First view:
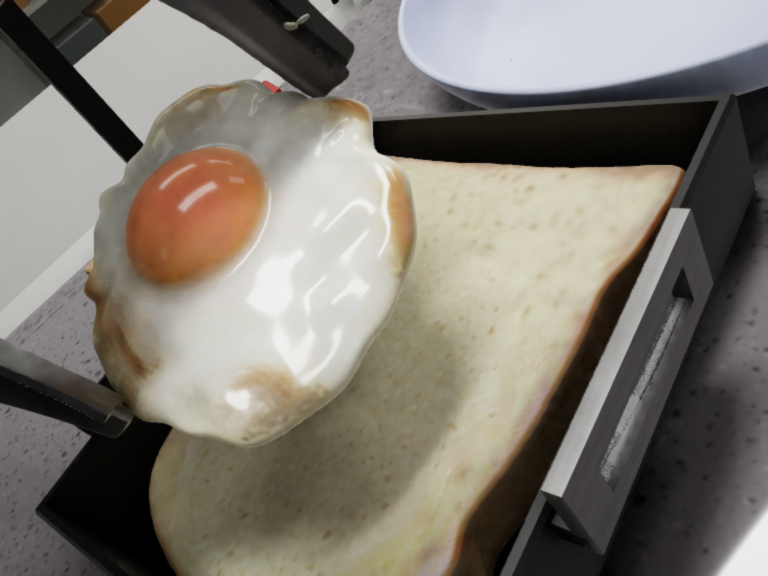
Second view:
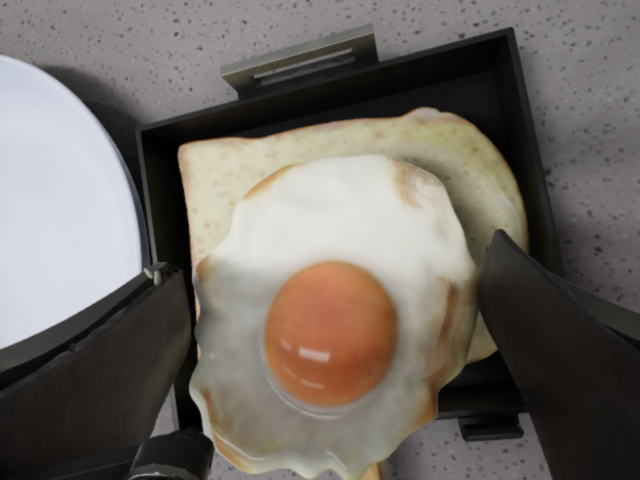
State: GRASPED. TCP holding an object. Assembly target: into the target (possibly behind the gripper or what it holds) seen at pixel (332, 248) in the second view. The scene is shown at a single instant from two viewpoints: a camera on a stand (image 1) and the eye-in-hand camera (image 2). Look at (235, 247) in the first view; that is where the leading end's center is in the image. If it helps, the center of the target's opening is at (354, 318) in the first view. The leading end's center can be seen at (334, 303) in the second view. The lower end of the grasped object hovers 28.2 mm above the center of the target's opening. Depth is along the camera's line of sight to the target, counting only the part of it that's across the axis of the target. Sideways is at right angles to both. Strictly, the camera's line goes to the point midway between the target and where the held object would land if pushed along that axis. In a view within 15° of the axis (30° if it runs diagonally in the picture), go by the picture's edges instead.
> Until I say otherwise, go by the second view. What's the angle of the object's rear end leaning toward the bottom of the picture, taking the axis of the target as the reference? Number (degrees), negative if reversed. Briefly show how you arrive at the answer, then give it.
Leading end at (334, 303)
10 mm back along its center line: (331, 299)
If it were straight, that would be at (327, 307)
The difference has a component of 7.5 px toward the top of the picture
At about 3.45 px/mm, that's 7.5 / 3.45 = 2.2 mm
Its rear end leans asin(2.2 / 10) = 13° that way, so its leading end points toward the bottom of the picture
Answer: -13

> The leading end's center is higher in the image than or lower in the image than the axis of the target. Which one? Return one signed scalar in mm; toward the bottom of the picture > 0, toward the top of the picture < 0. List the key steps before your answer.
Leading end at (334, 303), target at (332, 248)
Gap along the axis ≈ 28.2 mm
Pushed straight in, it lands at (348, 295)
Its miss has a component of 47.4 px toward the bottom of the picture
Scale that way ≈ 2.61 px/mm
Offset = 47.4 / 2.61 = 18.2 mm
Answer: 18.2

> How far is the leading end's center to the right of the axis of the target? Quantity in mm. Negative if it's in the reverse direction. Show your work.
Leading end at (334, 303), target at (332, 248)
Gap along the axis ≈ 28.2 mm
Pushed straight in, it lands at (348, 295)
Its miss has a component of 16.0 px to the right
Scale that way ≈ 2.56 px/mm
Offset = 16.0 / 2.56 = 6.2 mm
Answer: 6.2

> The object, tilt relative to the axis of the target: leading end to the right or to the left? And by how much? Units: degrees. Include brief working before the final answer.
Leading end at (334, 303)
10 mm back along its center line: (331, 299)
If it were straight, that would be at (327, 307)
The difference has a component of 3.8 px to the right
At about 3.37 px/mm, that's 3.8 / 3.37 = 1.1 mm
Its rear end leans asin(1.1 / 10) = 6° that way, so its leading end points to the left
Answer: 6° left
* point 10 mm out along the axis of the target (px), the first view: (334, 293)
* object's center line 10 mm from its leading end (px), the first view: (211, 225)
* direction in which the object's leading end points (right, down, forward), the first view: [0.39, 0.47, 0.79]
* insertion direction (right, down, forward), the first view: [0.48, 0.63, 0.62]
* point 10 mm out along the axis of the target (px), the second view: (326, 247)
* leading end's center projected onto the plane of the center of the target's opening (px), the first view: (299, 317)

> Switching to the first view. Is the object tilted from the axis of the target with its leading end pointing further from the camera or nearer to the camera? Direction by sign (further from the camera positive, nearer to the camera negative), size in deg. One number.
14

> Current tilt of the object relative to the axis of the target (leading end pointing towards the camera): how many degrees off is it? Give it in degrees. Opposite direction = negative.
-14
